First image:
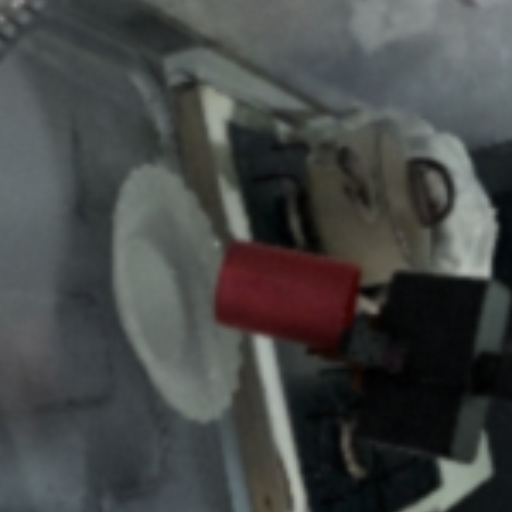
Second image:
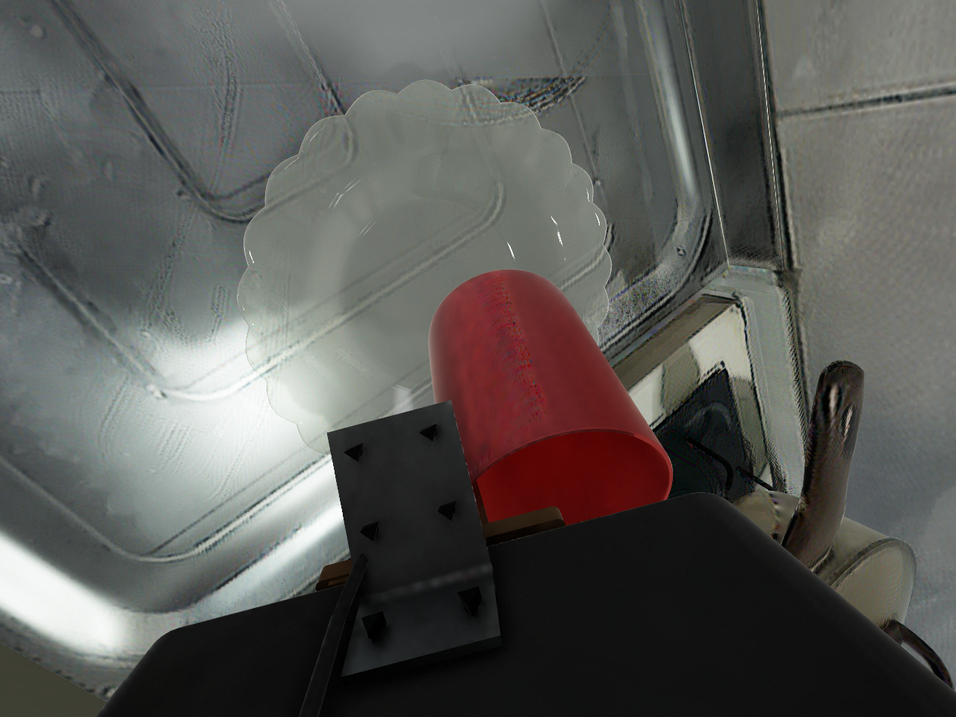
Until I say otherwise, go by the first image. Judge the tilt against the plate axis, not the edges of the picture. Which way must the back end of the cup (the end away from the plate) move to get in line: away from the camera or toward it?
Toward it
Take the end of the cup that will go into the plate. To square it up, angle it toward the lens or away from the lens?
Away from the lens
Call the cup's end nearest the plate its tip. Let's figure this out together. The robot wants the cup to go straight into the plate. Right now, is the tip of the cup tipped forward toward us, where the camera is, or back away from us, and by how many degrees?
Forward toward us, 8 degrees.
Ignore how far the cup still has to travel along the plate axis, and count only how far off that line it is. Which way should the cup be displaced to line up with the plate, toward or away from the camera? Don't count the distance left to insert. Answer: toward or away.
toward
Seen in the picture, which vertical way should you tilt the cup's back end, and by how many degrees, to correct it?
Up, 24°
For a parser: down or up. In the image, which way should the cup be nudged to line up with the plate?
down
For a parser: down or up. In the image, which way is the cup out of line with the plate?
up
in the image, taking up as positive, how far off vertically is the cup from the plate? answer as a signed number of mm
+1.2 mm
